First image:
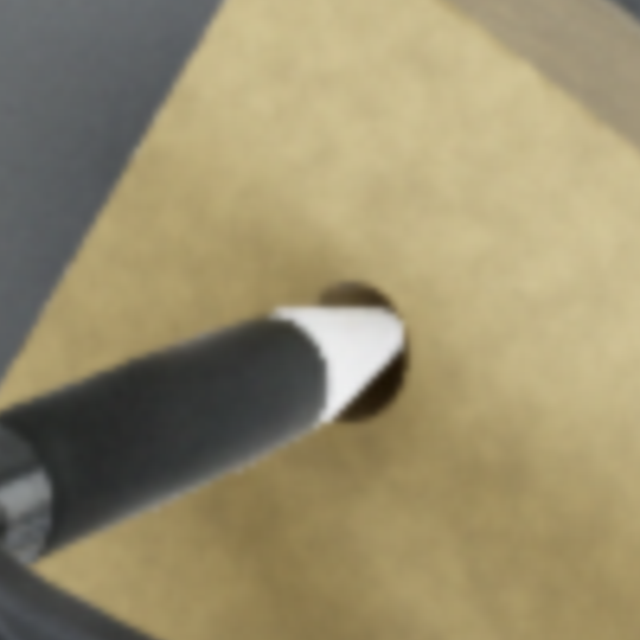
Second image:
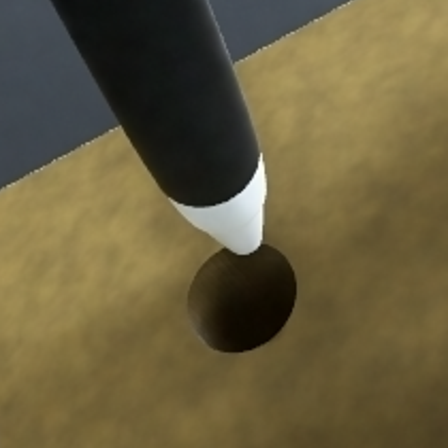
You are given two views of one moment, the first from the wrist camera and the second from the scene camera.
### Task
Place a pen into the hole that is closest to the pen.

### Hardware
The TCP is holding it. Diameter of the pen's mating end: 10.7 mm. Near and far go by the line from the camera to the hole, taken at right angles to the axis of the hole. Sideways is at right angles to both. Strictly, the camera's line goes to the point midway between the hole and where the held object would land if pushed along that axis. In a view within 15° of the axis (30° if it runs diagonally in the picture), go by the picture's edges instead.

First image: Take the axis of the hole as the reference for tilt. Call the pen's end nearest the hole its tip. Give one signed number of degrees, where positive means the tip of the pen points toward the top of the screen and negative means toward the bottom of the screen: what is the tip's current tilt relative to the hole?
10
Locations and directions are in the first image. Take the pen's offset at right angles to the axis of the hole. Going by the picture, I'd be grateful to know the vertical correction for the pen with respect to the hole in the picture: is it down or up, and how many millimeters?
Down, 2 mm
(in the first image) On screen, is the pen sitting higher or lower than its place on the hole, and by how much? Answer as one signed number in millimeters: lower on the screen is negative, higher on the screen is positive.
+2 mm
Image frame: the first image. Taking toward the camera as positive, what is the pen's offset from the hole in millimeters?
5 mm
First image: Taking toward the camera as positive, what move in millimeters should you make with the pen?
-5 mm
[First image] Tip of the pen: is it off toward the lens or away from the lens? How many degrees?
Away from the lens, 3°
